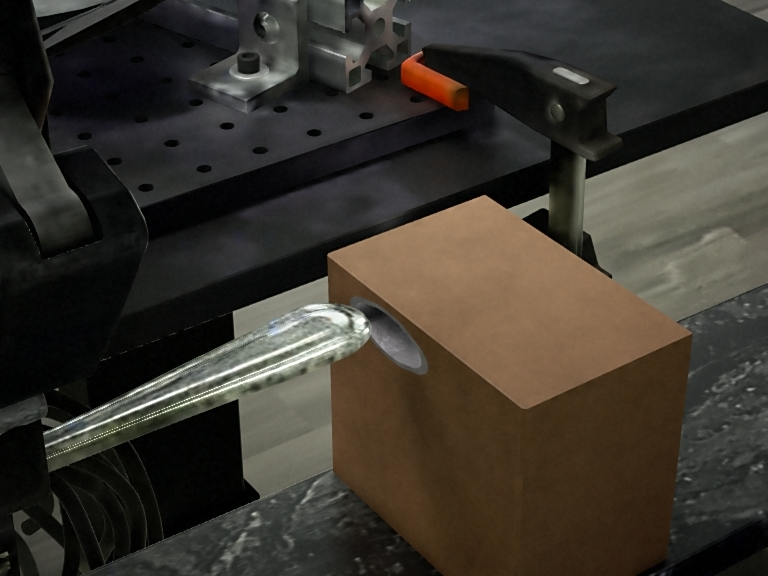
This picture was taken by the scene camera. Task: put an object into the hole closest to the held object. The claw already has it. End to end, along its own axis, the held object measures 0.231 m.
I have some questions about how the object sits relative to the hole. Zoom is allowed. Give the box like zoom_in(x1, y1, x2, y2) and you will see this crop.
zoom_in(100, 140, 500, 540)
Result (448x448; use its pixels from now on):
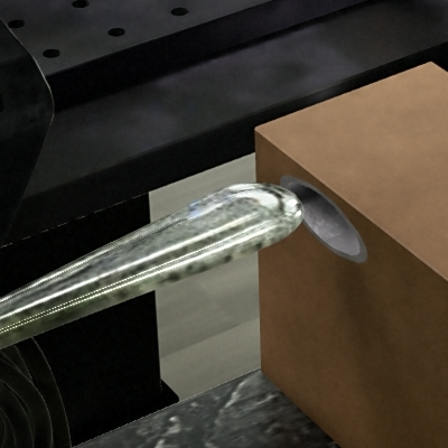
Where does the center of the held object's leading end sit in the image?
[293, 196]
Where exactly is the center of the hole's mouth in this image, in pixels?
[322, 218]
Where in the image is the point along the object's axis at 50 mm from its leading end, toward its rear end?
[91, 283]
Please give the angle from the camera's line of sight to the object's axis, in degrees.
63 degrees
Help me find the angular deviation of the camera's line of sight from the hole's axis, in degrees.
62 degrees
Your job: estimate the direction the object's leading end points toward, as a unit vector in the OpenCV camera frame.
[0.82, -0.34, 0.47]
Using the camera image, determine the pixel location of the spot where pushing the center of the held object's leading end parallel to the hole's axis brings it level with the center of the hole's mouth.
[326, 183]
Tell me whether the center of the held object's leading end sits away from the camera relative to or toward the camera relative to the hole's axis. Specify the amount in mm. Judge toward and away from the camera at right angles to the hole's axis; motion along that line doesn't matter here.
Toward, 7.5 mm
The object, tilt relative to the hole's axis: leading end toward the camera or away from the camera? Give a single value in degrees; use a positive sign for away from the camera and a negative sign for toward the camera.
-1
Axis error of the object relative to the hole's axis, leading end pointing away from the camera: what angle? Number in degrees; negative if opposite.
-1
